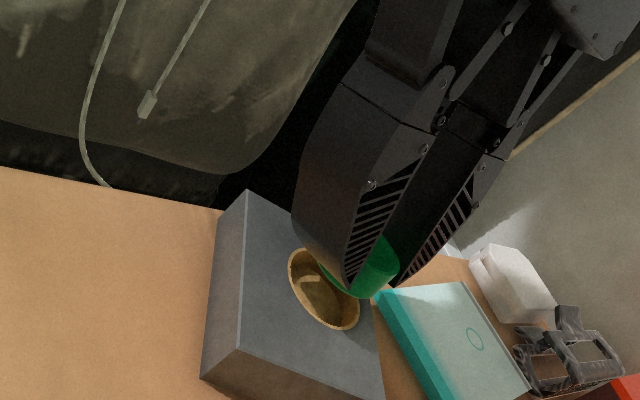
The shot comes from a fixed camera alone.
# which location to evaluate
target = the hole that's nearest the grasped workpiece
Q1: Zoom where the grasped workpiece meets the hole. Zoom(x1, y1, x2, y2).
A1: zoom(260, 210, 430, 380)
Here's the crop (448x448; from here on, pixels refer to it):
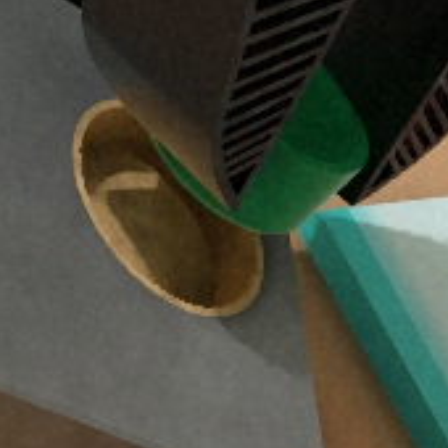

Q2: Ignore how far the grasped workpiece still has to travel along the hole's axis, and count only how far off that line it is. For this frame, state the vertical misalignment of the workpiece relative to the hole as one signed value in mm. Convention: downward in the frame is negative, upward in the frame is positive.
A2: +0.9 mm

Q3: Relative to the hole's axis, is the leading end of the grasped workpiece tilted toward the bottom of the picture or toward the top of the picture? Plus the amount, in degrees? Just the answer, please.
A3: down, 6 degrees

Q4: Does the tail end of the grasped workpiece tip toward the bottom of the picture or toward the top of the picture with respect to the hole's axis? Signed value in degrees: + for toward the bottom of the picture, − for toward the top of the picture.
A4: -6

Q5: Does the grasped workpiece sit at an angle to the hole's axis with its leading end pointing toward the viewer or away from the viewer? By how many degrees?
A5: toward, 3 degrees

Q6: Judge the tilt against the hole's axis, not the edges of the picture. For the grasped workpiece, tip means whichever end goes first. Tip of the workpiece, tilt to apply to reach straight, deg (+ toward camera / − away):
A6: -3°

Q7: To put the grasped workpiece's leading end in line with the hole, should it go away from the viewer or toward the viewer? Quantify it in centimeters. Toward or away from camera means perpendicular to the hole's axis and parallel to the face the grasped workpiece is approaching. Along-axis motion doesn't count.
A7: toward, 1.08 cm

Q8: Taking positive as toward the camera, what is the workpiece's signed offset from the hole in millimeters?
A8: -10.8 mm

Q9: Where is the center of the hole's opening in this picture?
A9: (171, 203)

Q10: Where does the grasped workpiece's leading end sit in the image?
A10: (221, 155)

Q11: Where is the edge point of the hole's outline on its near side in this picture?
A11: (117, 247)

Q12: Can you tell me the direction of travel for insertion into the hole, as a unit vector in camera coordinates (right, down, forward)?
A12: [-0.64, 0.60, 0.48]

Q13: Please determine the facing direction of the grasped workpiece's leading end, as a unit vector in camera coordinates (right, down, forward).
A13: [-0.60, 0.68, 0.42]

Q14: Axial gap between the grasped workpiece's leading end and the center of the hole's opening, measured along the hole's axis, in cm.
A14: 0.47 cm

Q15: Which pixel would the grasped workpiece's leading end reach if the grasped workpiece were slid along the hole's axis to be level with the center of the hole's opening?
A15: (199, 172)

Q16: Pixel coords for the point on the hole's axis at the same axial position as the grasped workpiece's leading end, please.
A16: (193, 185)

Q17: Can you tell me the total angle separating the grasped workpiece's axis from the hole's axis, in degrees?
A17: 6 degrees
